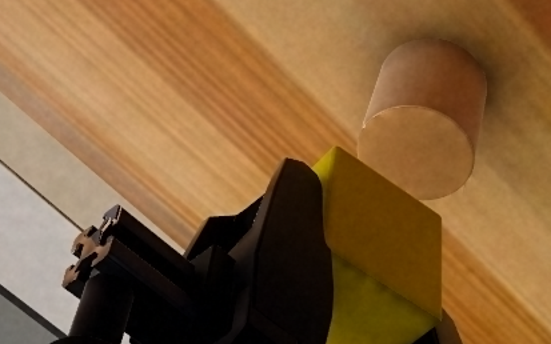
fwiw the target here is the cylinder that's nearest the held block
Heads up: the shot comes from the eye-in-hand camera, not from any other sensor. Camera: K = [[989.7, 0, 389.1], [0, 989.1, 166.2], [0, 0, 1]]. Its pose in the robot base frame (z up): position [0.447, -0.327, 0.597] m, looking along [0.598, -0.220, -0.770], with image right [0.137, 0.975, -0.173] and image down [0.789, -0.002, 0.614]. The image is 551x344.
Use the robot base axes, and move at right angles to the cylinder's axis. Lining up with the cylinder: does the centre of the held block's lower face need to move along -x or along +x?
+x
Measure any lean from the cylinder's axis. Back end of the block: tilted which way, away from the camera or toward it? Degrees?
Toward the camera, 2°
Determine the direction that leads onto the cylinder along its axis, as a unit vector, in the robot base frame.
[0.00, 0.00, -1.00]
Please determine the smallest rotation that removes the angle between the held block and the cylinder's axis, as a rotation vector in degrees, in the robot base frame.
[7, -1, 0]
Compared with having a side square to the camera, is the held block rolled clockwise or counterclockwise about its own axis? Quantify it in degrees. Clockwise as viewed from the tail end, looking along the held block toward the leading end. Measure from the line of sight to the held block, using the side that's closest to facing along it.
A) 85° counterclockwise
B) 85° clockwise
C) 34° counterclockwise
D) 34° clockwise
D
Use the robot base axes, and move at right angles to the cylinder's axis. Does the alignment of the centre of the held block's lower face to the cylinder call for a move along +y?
Yes
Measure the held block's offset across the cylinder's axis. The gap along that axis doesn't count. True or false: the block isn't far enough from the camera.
True
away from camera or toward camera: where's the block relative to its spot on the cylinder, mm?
toward camera, 7.0 mm
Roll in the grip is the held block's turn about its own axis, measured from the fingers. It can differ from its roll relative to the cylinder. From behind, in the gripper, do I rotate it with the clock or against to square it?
with
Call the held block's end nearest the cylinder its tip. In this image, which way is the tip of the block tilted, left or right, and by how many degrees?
Left, 7 degrees
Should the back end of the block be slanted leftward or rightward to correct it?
It should be slanted leftward.
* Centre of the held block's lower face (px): [344, 221]
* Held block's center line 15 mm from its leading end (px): [338, 273]
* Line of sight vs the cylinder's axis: 39°
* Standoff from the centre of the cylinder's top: 35.2 mm
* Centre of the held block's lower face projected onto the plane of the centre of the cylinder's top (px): [376, 120]
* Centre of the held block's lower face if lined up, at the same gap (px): [388, 259]
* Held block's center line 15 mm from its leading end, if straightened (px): [328, 272]
